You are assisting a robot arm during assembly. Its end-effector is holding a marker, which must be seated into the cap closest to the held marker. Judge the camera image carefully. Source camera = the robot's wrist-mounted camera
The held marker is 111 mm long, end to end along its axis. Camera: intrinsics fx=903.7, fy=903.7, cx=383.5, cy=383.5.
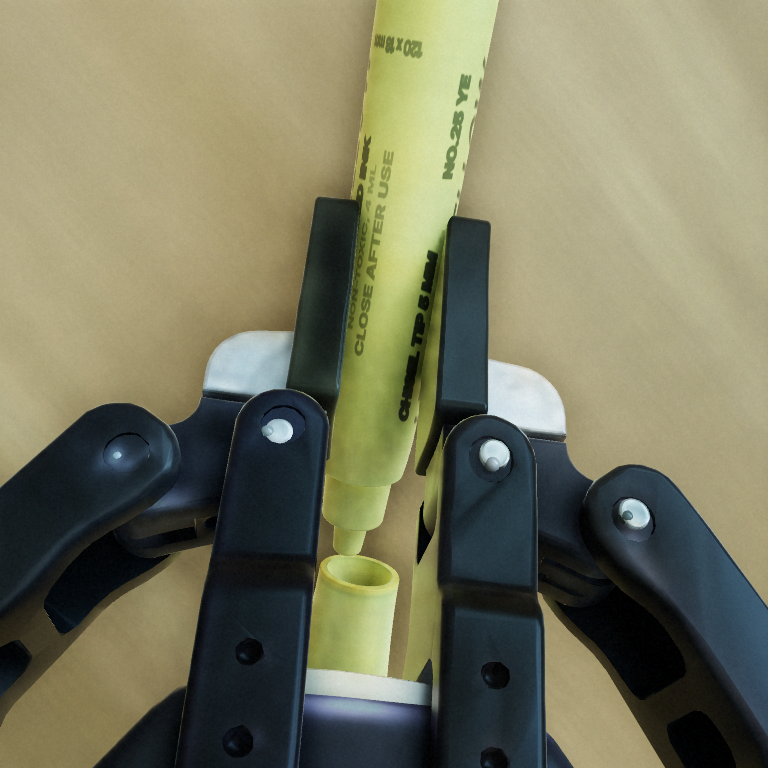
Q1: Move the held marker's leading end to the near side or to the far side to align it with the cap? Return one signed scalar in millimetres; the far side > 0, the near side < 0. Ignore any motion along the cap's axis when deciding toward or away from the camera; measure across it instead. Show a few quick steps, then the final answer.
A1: Leading end at [345, 557], cap at [359, 571]
Gap along the axis ≈ 2.8 mm
Pushed straight in, it lands at [342, 571]
Its miss has a component of 3.0 px to the near side
Scale that way ≈ 2.19 px/mm
Offset = 3.0 / 2.19 = 1.4 mm
=> 1.4

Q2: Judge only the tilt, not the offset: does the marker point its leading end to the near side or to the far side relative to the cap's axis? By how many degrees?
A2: far side, 9°

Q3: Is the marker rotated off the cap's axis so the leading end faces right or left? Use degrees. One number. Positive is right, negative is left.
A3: 1
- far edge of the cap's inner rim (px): [362, 558]
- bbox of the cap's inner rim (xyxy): [327, 557, 392, 586]
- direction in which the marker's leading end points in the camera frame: [-0.16, 0.92, 0.35]
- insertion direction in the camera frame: [-0.18, 0.96, 0.21]
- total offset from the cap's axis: 3.5 mm
